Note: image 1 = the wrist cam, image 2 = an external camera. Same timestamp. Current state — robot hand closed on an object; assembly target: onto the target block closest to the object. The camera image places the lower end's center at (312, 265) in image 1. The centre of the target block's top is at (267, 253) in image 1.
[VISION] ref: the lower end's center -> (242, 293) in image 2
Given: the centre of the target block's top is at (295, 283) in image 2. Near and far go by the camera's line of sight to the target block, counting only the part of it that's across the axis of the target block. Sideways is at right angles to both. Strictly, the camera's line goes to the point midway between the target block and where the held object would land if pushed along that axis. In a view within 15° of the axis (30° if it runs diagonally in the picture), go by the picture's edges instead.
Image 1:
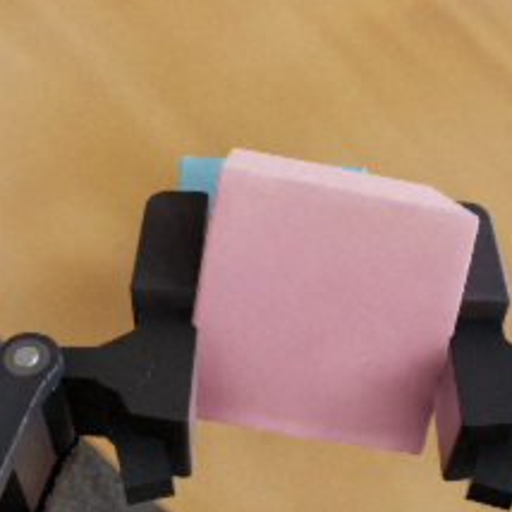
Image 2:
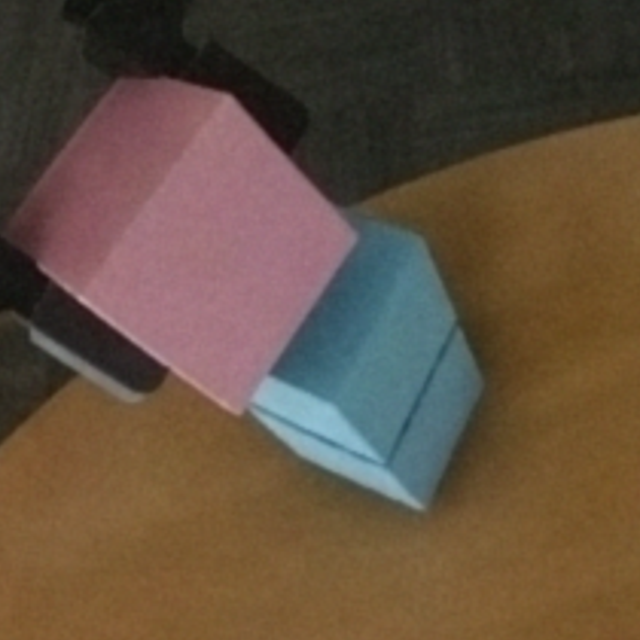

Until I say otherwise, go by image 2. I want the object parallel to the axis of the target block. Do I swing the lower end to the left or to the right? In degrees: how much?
9.3° left
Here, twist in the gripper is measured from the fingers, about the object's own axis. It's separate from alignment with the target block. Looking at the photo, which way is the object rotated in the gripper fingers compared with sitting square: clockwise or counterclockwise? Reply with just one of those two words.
clockwise
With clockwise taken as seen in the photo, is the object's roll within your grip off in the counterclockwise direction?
No
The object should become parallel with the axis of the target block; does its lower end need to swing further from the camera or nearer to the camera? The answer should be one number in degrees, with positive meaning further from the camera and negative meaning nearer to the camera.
18.0
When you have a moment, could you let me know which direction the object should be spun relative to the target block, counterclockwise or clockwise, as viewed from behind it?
Counterclockwise
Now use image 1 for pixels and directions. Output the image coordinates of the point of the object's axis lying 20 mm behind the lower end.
(320, 298)
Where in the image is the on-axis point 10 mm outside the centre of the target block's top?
(267, 241)
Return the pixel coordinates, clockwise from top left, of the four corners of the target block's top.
(178, 154), (367, 165), (359, 355), (163, 344)
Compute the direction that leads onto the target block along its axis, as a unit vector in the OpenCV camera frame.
[-0.04, 0.16, 0.99]
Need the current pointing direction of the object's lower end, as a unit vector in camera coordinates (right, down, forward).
[-0.04, -0.19, 0.98]
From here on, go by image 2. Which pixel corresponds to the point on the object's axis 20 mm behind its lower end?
(153, 214)
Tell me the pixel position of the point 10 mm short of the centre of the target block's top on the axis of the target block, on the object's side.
(273, 251)
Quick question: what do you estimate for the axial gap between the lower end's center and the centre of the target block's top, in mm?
7
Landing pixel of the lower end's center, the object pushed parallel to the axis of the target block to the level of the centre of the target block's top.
(259, 315)
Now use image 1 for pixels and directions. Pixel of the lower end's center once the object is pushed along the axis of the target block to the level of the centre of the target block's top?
(310, 272)
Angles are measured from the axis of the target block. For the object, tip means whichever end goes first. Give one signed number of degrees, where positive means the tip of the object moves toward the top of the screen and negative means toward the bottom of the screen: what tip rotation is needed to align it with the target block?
-20.2
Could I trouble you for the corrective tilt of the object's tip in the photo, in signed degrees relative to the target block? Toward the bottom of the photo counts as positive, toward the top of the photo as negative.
+20.2°
